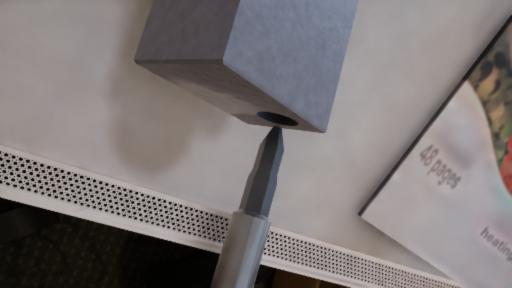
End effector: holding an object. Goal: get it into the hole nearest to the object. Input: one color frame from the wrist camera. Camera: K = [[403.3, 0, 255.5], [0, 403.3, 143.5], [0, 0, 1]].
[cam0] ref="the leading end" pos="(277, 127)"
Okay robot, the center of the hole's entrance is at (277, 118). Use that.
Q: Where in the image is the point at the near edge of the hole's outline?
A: (278, 114)

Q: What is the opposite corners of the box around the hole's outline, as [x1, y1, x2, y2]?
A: [256, 111, 298, 125]

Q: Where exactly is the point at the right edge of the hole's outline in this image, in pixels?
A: (298, 124)

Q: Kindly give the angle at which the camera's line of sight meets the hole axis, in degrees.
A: 77°

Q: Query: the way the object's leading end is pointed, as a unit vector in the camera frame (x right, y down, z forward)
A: [0.28, -0.93, 0.23]

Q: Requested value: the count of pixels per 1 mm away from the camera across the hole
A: 0.9

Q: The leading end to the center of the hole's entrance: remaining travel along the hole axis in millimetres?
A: 2 mm

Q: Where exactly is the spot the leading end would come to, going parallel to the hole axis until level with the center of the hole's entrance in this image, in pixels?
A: (280, 117)

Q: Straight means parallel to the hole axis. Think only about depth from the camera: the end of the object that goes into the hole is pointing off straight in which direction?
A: Away from the camera

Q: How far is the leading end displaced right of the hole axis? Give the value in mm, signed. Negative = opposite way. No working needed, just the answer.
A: 1

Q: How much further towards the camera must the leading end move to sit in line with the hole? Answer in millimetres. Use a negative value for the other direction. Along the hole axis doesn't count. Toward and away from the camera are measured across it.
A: -2

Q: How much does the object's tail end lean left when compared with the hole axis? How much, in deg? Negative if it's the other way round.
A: 1

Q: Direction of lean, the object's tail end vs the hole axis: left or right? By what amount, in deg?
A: Left, 1°
